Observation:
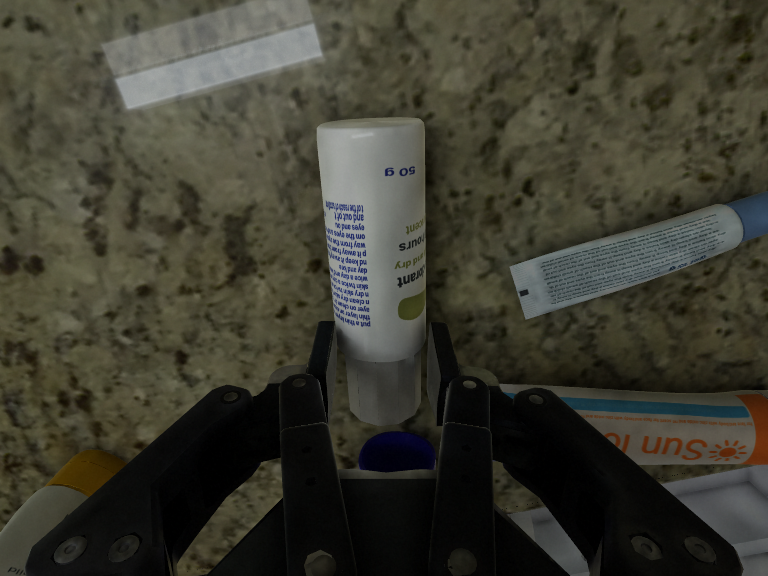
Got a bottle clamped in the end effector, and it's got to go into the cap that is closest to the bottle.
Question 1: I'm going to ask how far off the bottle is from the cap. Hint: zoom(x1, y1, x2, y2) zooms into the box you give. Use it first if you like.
zoom(190, 146, 620, 576)
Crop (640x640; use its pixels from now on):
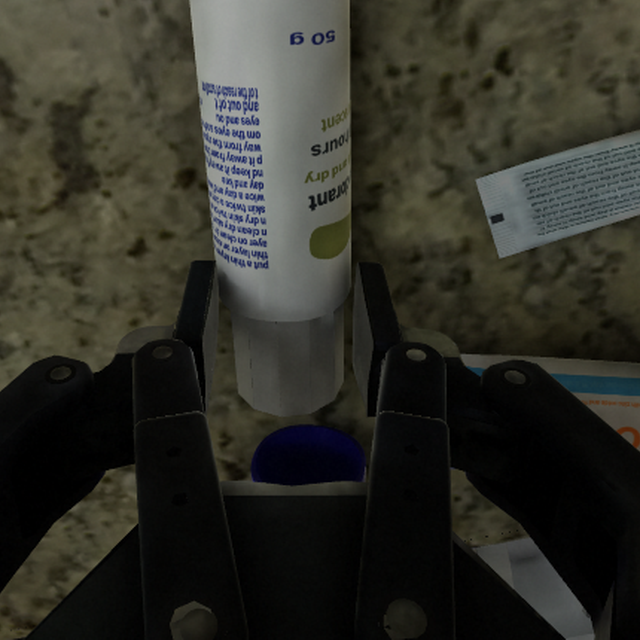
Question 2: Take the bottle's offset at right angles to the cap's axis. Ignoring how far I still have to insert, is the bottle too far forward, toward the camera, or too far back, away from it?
It's too far forward.
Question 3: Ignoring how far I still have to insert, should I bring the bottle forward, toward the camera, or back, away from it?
I should bring it back.
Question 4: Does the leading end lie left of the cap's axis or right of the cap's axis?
Left
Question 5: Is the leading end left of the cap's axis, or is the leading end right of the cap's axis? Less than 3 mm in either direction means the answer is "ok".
Left
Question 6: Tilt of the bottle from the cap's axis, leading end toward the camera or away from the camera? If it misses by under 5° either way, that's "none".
Away
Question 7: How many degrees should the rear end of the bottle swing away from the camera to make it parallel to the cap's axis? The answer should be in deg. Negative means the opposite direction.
+7
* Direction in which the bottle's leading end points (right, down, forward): [0.04, 0.90, 0.44]
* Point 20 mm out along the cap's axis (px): (306, 407)
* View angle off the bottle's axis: 49°
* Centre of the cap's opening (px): (308, 460)
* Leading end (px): (289, 377)
